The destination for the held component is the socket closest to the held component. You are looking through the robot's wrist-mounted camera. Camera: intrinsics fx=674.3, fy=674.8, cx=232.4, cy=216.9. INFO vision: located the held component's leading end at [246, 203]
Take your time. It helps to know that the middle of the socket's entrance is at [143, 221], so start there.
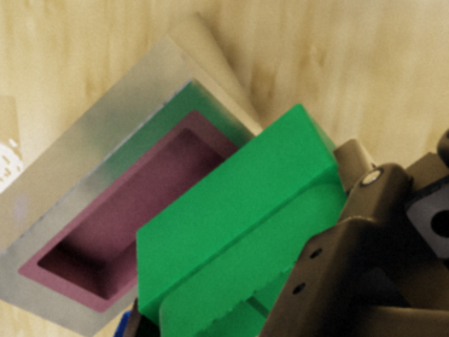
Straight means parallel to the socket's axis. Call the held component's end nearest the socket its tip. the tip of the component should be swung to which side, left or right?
left

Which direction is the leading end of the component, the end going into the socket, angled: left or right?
right

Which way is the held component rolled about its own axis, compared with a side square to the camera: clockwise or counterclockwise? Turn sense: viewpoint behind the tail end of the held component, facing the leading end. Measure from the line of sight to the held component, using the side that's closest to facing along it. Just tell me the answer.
counterclockwise

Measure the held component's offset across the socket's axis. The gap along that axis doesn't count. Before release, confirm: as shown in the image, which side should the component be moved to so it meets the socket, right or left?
Left

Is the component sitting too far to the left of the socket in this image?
No

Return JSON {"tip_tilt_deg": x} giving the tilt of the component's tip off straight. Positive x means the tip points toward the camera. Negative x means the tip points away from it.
{"tip_tilt_deg": -14}

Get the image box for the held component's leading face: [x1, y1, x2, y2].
[134, 101, 359, 290]

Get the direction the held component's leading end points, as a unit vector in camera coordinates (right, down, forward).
[-0.13, -0.52, 0.84]

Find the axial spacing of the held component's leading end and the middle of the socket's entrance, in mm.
13

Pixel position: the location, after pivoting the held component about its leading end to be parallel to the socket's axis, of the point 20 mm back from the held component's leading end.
[272, 247]

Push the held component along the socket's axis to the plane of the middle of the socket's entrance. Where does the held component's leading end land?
[232, 178]
